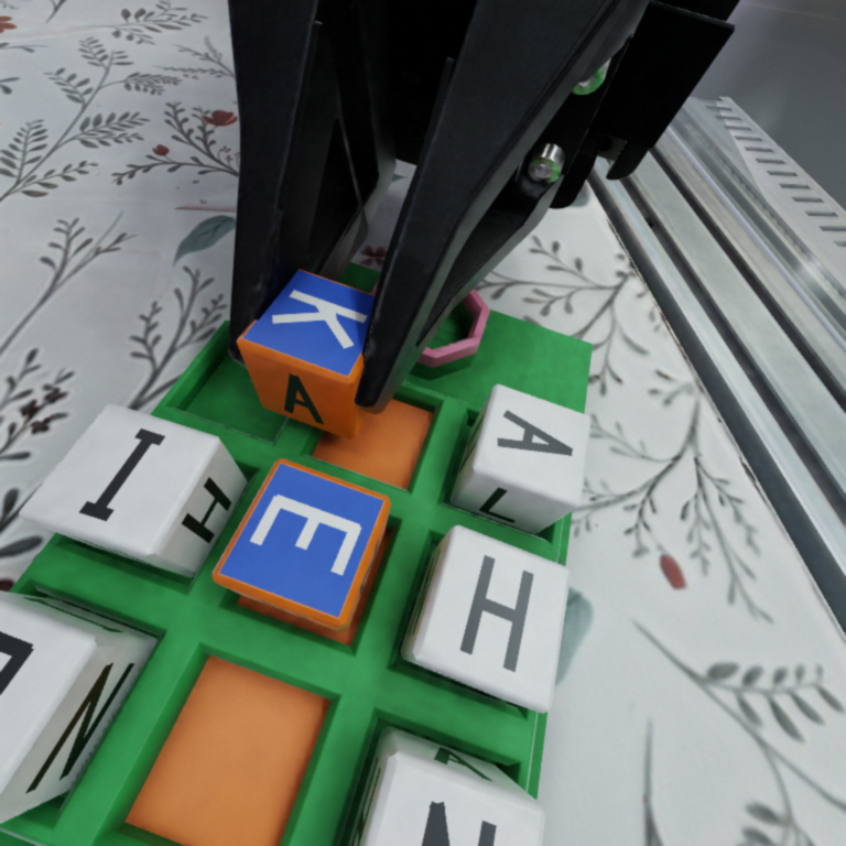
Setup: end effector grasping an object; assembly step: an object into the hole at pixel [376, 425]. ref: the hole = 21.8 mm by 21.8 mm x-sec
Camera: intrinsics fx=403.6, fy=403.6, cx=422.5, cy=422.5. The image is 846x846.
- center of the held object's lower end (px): [328, 387]
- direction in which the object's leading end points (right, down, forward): [-0.13, 0.49, 0.86]
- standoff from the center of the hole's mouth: 5.3 mm
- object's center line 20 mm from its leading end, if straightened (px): [321, 319]
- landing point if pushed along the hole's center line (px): [330, 400]
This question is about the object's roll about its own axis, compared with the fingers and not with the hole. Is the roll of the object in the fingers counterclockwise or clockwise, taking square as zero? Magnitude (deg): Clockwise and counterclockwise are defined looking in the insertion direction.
clockwise, 1°
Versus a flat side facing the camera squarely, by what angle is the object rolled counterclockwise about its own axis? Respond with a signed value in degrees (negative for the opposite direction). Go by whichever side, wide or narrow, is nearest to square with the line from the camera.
-31
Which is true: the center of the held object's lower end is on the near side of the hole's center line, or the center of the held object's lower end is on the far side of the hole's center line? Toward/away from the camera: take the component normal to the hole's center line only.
far side
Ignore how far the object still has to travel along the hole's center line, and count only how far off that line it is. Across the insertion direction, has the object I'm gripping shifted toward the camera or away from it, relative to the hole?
It has shifted away from the camera.
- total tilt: 1°
